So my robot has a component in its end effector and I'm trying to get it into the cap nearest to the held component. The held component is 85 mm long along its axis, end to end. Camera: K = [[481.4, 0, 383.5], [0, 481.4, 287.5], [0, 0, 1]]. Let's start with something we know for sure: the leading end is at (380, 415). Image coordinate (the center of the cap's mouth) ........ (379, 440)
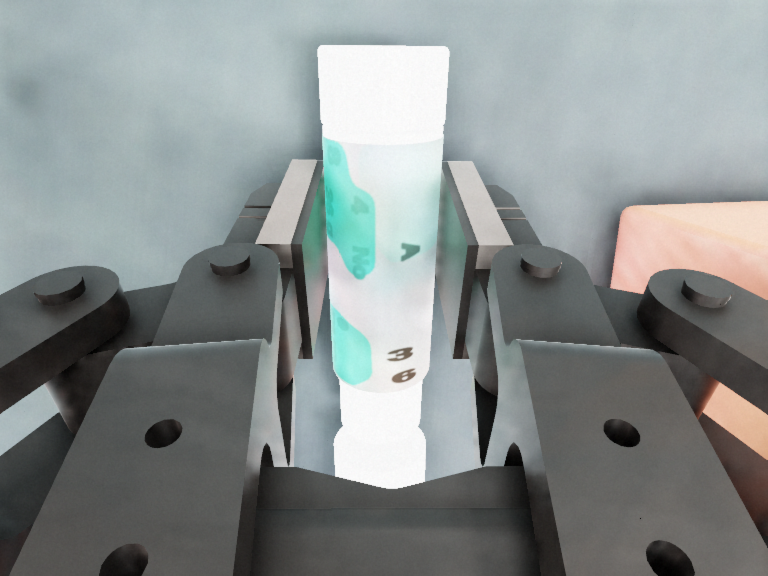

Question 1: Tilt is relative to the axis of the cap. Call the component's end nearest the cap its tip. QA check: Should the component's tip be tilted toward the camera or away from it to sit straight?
The tip should be tilted 7° toward the camera.
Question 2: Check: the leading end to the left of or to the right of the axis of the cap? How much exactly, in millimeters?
Right, 0.3 mm
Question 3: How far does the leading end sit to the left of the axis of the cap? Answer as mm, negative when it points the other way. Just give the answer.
-0.3
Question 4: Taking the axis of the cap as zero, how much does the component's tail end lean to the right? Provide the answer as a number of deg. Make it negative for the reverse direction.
+1
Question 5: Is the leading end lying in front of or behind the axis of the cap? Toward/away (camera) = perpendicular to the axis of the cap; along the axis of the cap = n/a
Behind
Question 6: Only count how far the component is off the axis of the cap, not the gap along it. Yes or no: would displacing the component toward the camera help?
Yes
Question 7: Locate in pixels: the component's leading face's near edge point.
(381, 445)
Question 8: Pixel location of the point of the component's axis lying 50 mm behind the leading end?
(382, 231)
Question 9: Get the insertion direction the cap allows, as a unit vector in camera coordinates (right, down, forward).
[0.01, 0.94, 0.34]
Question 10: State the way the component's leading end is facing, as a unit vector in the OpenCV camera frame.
[-0.01, 0.89, 0.45]
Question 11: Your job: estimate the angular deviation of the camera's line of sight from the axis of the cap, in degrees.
53 degrees
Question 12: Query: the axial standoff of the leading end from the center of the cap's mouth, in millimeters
5.8 mm
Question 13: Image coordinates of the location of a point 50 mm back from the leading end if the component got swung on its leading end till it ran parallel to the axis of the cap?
(377, 224)
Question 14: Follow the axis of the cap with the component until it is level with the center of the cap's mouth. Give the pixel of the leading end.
(380, 434)
